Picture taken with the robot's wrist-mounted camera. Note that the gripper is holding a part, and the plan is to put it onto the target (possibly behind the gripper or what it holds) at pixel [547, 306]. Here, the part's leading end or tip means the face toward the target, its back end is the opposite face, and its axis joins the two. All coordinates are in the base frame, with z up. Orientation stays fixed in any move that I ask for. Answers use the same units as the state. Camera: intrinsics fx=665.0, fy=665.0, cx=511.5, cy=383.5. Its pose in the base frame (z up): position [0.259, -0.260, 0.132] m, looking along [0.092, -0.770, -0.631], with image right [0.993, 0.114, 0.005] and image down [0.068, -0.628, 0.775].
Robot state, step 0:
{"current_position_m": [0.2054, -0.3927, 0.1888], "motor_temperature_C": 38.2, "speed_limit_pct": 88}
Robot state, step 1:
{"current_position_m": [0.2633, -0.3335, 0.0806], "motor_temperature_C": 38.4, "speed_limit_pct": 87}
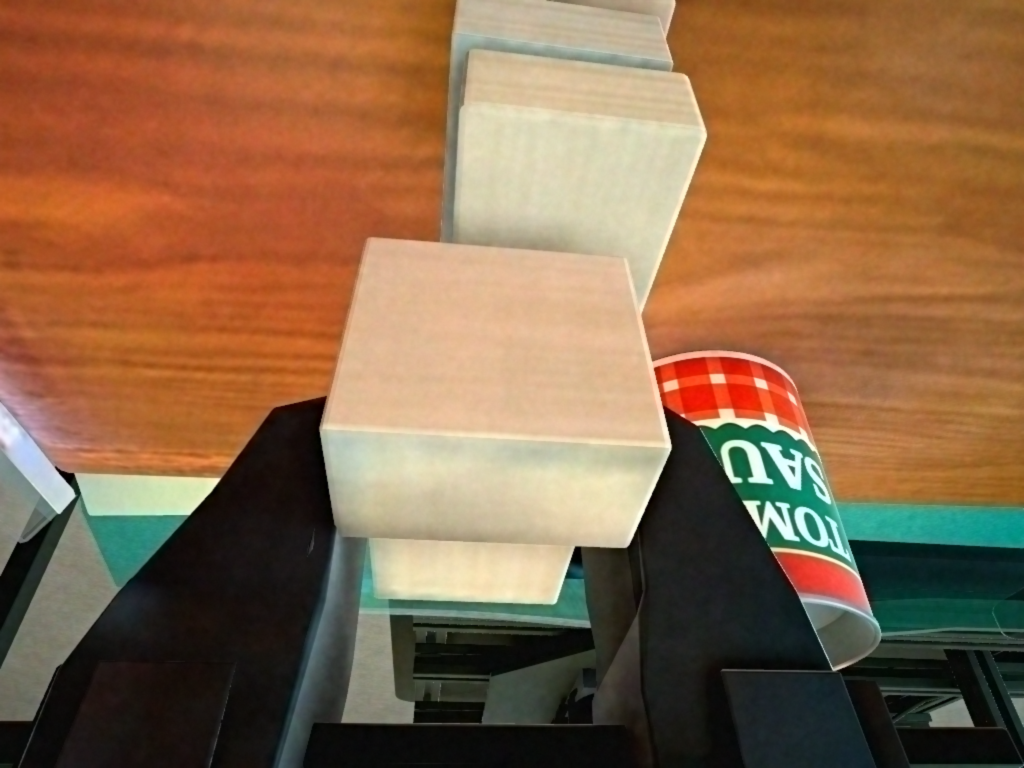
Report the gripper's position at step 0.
[0.2054, -0.3927, 0.1888]
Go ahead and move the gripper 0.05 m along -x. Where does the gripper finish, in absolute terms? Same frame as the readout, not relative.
[0.2133, -0.3335, 0.0806]
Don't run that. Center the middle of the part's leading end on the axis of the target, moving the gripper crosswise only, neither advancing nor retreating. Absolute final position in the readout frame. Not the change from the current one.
[0.2724, -0.3257, 0.0806]
